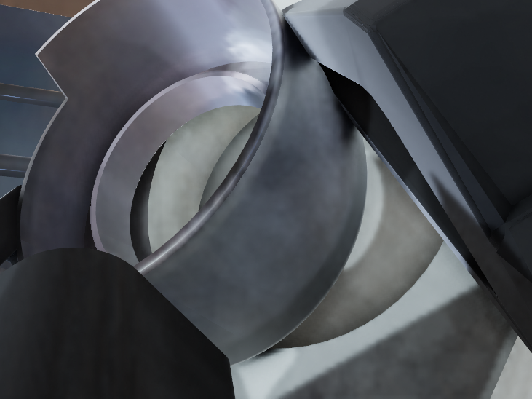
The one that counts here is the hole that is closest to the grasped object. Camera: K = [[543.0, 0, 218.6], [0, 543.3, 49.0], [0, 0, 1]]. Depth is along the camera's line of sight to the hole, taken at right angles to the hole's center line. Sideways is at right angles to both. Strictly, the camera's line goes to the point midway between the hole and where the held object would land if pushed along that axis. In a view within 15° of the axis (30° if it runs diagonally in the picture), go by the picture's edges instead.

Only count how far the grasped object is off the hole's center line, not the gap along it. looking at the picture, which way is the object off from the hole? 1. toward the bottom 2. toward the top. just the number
1
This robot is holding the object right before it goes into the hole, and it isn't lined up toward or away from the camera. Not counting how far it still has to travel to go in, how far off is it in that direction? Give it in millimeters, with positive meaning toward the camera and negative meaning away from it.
-6 mm
